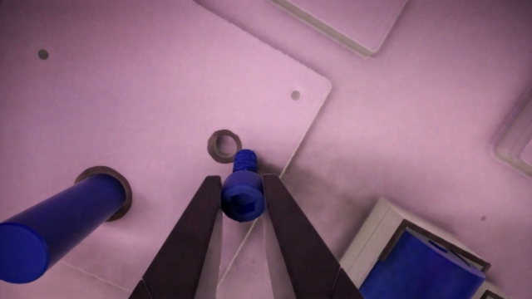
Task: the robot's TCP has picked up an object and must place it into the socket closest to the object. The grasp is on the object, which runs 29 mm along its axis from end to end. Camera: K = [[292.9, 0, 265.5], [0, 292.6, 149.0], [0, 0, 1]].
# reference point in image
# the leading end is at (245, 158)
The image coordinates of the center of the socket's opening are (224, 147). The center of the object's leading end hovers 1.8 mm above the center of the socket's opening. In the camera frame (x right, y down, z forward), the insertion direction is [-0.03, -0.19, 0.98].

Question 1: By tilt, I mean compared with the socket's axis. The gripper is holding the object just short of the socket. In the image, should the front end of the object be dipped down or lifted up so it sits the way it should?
down

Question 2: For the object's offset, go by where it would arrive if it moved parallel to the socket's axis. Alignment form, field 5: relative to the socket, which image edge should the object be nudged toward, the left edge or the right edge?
Left edge
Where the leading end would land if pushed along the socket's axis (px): (246, 157)

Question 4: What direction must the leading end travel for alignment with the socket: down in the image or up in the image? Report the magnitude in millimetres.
Up, 4.0 mm

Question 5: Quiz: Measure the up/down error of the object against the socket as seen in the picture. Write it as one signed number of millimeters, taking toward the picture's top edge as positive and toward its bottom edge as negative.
-4.0 mm
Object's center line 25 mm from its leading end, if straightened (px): (242, 178)
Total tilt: 14°
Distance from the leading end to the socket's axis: 8.7 mm
